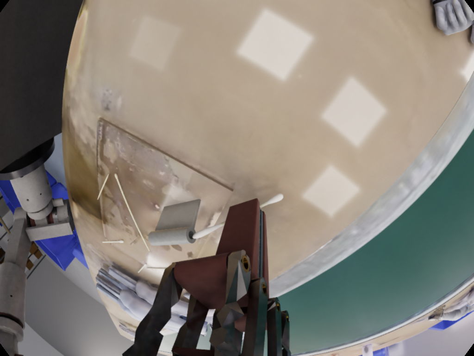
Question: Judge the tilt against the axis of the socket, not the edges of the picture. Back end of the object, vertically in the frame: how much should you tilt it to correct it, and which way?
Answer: 16°, down
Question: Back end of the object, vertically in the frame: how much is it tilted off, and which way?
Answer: 16°, up
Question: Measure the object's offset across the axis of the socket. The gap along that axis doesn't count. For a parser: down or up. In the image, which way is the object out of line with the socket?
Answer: down
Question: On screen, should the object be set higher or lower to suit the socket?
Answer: higher
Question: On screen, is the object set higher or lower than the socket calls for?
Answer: lower
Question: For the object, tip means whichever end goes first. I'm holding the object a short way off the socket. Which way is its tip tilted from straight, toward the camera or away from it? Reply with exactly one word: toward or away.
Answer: toward
